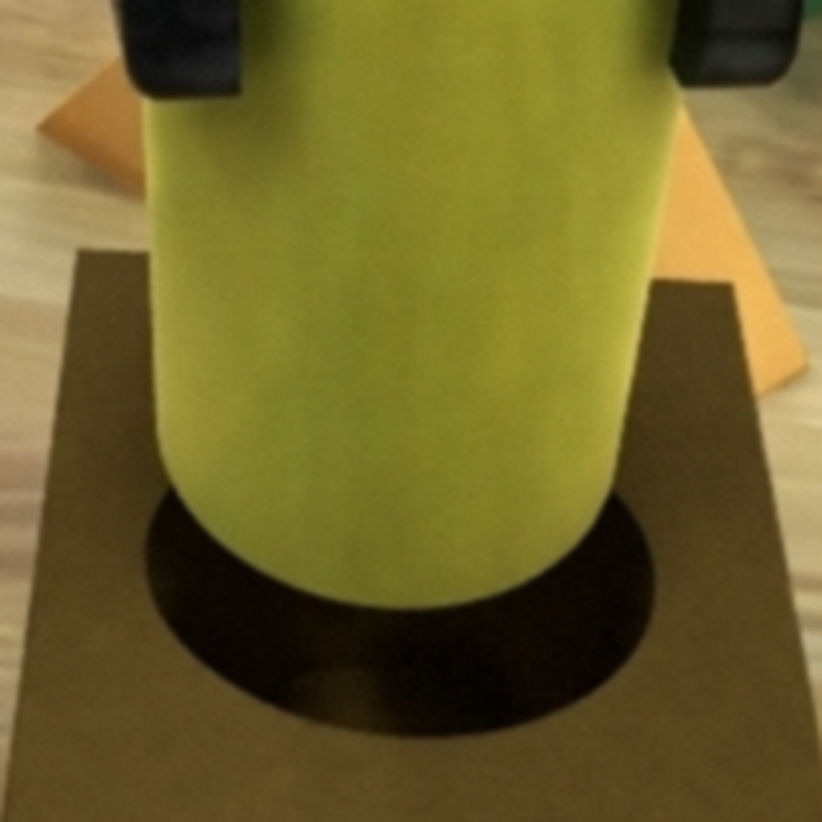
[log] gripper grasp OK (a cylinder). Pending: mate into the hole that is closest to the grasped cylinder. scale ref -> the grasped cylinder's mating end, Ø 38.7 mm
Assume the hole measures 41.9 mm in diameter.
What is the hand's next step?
Swing the cylinder's back end 11° away from the viewer, pivoting on its bottom. Move the cylinder 1.7 mm to the right and 10.5 mm toward the viewer. Then slide it straight in.
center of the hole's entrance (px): (404, 560)
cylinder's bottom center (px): (391, 428)
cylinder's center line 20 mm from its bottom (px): (407, 247)
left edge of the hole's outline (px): (141, 543)
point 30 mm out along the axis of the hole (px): (423, 240)
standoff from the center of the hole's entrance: 5.3 mm
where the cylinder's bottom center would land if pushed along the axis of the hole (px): (388, 479)
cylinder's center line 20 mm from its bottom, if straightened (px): (402, 216)
